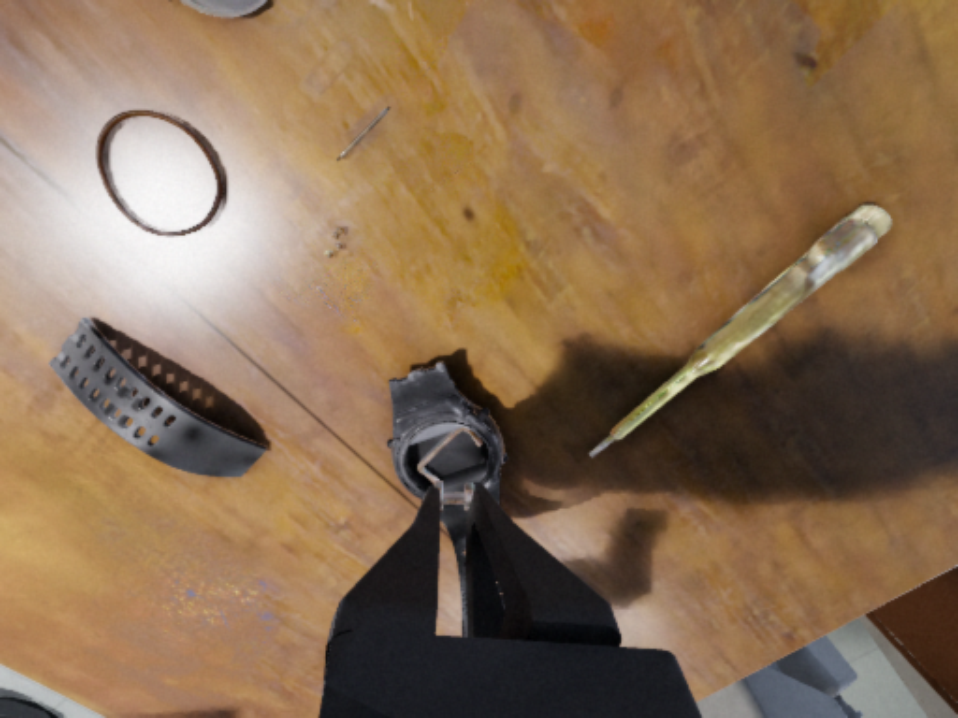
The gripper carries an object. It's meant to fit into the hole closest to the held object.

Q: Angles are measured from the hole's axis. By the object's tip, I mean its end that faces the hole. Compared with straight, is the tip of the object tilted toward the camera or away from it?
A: The tip is tilted 14° toward the camera.
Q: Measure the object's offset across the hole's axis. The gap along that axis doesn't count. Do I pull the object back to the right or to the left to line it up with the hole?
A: left
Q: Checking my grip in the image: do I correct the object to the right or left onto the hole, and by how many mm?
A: Left, 2.4 mm
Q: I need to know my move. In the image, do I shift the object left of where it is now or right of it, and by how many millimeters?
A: Left of it, 2.4 mm
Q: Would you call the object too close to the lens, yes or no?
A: Yes
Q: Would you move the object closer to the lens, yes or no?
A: No
